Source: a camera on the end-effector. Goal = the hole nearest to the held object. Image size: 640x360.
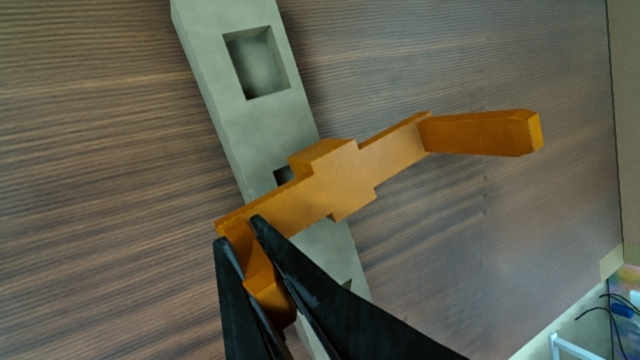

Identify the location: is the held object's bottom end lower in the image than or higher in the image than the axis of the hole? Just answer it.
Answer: Higher
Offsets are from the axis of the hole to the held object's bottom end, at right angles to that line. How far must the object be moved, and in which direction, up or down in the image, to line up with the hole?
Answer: 9.5 mm down
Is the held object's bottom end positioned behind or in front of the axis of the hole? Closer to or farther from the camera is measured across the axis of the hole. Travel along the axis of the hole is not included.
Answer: Behind
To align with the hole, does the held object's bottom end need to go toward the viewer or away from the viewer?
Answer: Toward
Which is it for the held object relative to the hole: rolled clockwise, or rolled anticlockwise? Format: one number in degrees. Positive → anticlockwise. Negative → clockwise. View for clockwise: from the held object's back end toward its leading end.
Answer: 6
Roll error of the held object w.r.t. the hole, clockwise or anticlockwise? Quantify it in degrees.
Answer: 6° anticlockwise
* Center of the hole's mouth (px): (303, 190)
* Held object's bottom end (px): (316, 173)
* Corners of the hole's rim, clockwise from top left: (272, 171), (314, 154), (331, 207), (292, 226)
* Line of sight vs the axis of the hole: 23°
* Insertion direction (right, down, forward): [-0.43, -0.07, 0.90]
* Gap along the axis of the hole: 1.9 mm
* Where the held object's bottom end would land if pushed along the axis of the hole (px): (314, 172)
